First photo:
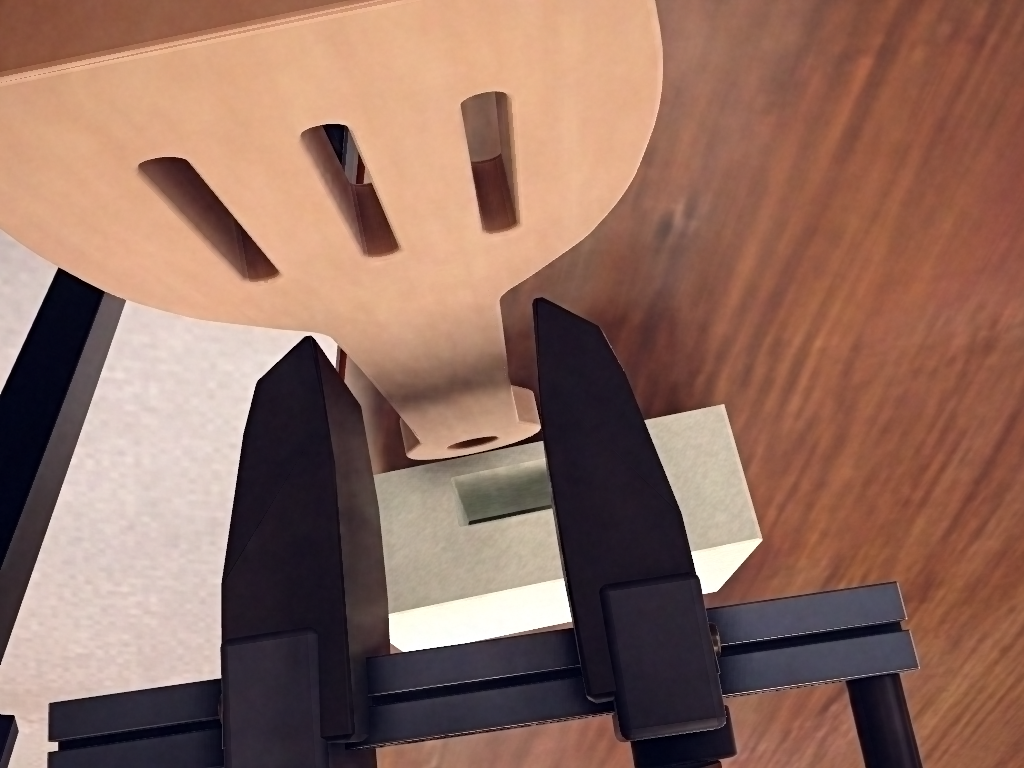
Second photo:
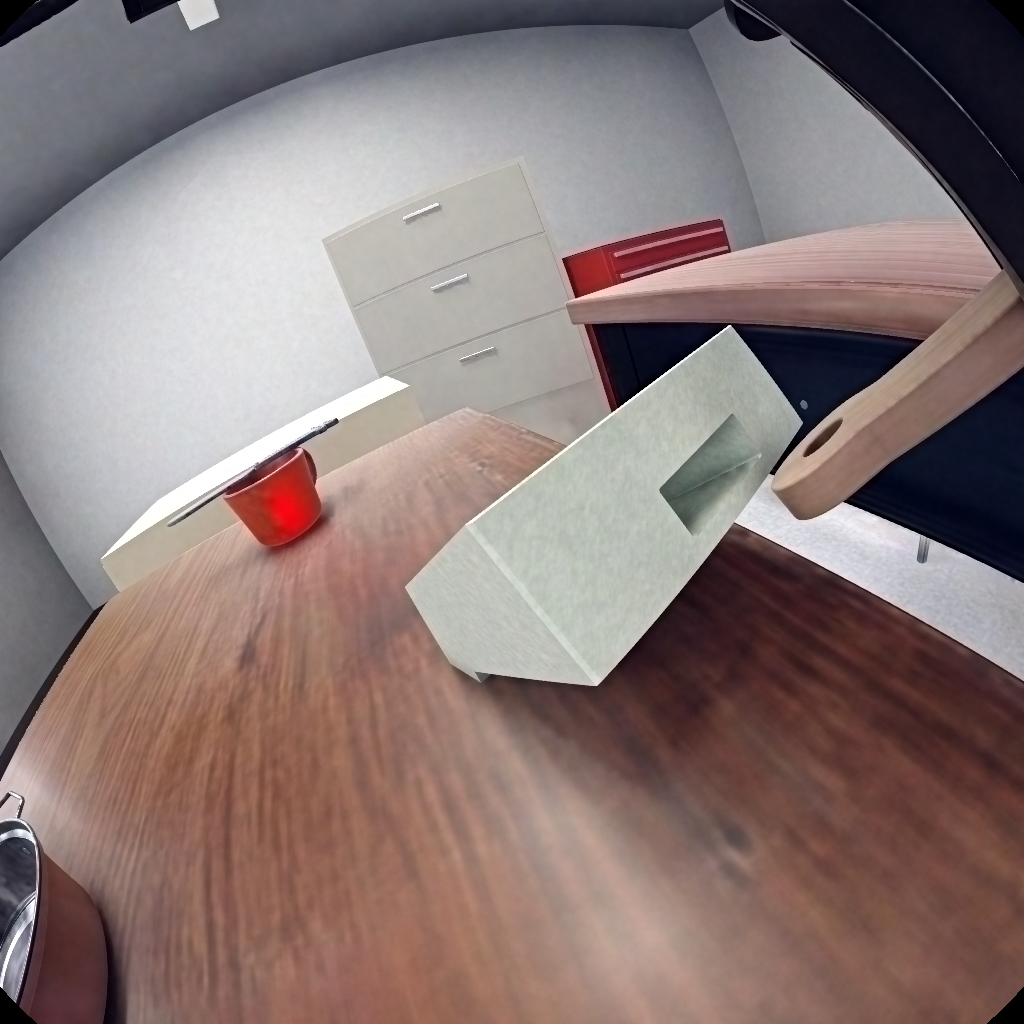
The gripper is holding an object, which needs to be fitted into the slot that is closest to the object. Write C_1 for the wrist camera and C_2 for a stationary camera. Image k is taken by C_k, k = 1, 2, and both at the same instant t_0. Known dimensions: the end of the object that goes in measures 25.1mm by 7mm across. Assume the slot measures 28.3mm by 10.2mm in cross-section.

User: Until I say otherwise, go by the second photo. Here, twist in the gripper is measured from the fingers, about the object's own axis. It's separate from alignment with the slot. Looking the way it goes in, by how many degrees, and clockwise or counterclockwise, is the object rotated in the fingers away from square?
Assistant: It's rotated 4.1° counterclockwise away from square.

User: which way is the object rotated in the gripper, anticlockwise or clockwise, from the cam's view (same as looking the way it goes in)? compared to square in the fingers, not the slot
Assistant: anticlockwise

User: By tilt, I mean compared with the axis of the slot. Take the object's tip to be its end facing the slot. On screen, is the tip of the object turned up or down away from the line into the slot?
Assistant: down

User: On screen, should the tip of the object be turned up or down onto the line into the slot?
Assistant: up

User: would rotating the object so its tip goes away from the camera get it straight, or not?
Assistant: no

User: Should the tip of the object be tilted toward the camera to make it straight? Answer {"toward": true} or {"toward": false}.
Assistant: {"toward": true}

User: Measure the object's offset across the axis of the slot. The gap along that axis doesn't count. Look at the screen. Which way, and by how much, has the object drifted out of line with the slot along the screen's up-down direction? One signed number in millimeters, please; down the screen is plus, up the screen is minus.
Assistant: +8.1 mm

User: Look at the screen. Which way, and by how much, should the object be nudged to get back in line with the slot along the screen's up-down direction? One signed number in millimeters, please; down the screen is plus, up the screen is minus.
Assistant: -8.1 mm

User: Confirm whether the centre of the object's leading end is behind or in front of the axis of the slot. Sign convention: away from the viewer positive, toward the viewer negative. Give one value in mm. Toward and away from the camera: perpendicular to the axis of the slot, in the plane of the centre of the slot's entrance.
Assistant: 10.5

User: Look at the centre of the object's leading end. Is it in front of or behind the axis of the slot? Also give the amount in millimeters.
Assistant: 10.5 mm behind

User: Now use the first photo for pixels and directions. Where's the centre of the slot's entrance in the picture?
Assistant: (524, 487)

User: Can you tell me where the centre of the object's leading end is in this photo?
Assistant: (475, 435)

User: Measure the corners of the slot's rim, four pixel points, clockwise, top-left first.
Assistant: (449, 477), (589, 449), (600, 498), (458, 527)

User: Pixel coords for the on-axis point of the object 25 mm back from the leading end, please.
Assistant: (465, 412)

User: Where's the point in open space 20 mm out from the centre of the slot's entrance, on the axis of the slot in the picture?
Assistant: (520, 460)

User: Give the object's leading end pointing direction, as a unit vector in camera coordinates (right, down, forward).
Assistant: [0.03, 0.20, 0.98]

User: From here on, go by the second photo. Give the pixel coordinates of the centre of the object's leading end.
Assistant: (787, 486)

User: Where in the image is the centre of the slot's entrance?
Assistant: (716, 469)

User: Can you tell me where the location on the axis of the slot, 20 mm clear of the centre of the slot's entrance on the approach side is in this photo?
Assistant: (801, 424)

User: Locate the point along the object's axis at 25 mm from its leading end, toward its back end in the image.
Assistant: (888, 414)

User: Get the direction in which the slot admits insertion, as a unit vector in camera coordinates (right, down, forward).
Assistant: [-0.33, 0.27, 0.90]

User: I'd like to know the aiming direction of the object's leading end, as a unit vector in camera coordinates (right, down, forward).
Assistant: [-0.25, 0.39, 0.89]

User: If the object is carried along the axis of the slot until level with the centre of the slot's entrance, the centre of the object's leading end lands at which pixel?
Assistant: (766, 495)

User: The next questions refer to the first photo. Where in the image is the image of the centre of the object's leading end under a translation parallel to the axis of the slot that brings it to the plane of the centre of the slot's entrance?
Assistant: (477, 443)
